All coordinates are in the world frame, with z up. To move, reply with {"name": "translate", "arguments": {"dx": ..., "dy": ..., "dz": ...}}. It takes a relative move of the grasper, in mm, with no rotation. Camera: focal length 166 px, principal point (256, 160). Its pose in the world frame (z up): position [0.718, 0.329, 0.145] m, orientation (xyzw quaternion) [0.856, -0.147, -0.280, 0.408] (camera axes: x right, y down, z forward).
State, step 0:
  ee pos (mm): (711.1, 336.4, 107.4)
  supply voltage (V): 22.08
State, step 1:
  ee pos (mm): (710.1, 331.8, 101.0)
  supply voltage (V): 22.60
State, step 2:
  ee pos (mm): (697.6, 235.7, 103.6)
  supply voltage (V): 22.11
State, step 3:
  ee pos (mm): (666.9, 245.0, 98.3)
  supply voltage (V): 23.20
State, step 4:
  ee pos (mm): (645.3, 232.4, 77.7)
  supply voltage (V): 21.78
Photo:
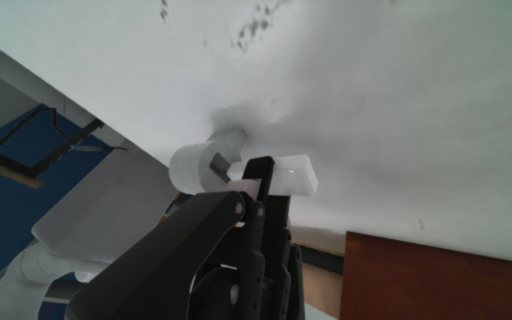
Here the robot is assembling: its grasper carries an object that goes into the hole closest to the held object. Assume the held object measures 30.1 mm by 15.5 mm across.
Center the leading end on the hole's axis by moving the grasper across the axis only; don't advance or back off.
{"name": "translate", "arguments": {"dx": 0.0, "dy": 15.9, "dz": 1.2}}

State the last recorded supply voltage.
21.78 V
